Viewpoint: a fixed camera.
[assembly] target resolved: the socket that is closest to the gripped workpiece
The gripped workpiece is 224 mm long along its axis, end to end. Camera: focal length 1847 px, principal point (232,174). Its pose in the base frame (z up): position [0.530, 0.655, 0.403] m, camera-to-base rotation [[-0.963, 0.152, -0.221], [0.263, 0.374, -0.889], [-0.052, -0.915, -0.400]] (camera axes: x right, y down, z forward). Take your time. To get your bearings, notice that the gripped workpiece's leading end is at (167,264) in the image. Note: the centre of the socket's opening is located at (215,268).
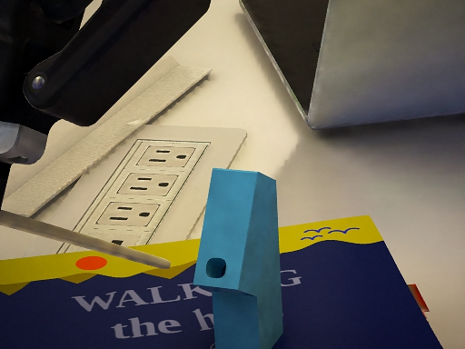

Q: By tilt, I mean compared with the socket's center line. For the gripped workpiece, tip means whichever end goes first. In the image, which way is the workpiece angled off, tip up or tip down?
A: Tip up
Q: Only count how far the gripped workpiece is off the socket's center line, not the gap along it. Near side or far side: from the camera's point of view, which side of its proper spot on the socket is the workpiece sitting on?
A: Far side
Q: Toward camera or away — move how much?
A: 5.7 mm toward the camera.
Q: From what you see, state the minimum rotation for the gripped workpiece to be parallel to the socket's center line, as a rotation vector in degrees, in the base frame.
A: [1, -1, 0]
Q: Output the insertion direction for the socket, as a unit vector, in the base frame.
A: [-0.59, -0.58, -0.56]
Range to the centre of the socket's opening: 70.8 cm
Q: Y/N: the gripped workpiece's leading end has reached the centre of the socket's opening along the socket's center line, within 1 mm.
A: No
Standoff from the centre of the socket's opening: 2.61 cm
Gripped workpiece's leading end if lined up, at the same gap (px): (184,256)
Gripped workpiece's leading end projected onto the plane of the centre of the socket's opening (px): (199,276)
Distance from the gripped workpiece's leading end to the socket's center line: 0.76 cm
